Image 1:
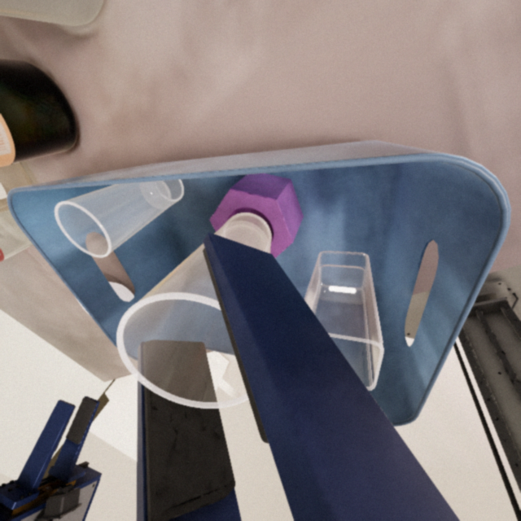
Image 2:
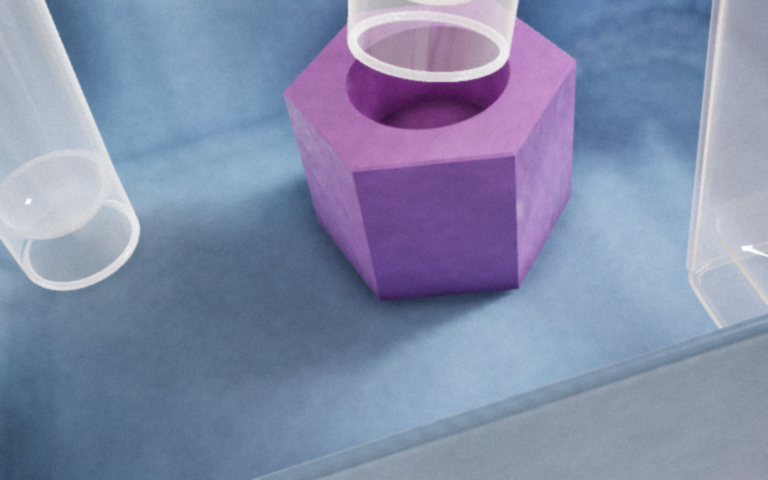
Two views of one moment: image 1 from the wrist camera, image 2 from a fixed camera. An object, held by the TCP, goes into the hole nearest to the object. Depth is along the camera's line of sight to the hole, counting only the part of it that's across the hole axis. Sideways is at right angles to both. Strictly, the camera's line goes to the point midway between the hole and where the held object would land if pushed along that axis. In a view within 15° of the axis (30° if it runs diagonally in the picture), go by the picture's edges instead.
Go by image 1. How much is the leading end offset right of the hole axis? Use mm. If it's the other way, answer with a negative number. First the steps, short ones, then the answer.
Leading end at (247, 236), hole at (249, 231)
Gap along the axis ≈ 6.8 mm
Pushed straight in, it lands at (250, 231)
Its miss has a component of 1.2 px right
Scale that way ≈ 1.41 px/mm
Offset = 1.2 / 1.41 = 0.9 mm
So: 0.9

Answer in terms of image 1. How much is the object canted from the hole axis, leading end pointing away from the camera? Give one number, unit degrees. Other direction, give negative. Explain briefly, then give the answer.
Leading end at (247, 236)
50 mm back along its center line: (231, 270)
If it were straight, that would be at (213, 283)
The difference has a component of 17.6 px toward the camera
At about 1.29 px/mm, that's 17.6 / 1.29 = 13.6 mm
Its rear end leans asin(13.6 / 50) = 16° that way, so its leading end points away from the camera
So: 16

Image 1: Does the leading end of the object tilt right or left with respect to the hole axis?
Left
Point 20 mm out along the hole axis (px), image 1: (238, 245)
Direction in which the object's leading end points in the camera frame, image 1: [0.11, -0.43, 0.89]
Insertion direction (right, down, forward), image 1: [0.31, -0.57, 0.76]
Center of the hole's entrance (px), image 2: (427, 74)
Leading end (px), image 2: (428, 49)
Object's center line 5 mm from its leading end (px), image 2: (430, 26)
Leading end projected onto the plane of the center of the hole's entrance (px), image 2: (430, 75)

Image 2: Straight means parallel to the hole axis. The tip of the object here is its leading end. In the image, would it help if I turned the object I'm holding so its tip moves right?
Yes

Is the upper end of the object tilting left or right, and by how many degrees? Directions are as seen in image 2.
Right, 11 degrees
